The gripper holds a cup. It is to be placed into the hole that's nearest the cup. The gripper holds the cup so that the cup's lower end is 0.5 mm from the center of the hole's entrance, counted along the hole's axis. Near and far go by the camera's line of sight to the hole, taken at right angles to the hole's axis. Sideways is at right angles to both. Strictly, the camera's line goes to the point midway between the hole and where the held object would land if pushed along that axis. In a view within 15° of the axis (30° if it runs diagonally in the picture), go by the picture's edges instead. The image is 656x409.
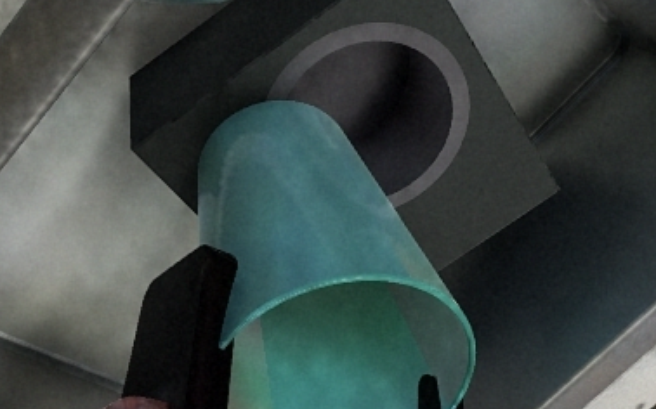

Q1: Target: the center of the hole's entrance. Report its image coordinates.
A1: (367, 126)

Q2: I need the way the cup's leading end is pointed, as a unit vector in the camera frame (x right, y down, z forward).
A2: [-0.19, -0.44, 0.88]

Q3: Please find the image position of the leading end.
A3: (274, 166)

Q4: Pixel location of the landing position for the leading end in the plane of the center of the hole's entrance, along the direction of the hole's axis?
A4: (274, 165)

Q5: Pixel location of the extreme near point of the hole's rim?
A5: (333, 51)

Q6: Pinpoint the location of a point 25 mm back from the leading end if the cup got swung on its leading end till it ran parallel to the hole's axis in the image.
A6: (296, 228)

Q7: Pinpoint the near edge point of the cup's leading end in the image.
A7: (242, 107)

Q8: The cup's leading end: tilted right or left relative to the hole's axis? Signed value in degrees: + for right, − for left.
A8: 1

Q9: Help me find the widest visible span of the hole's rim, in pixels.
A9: 182

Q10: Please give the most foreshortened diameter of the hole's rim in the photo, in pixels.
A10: 153

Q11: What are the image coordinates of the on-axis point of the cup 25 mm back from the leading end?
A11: (295, 230)
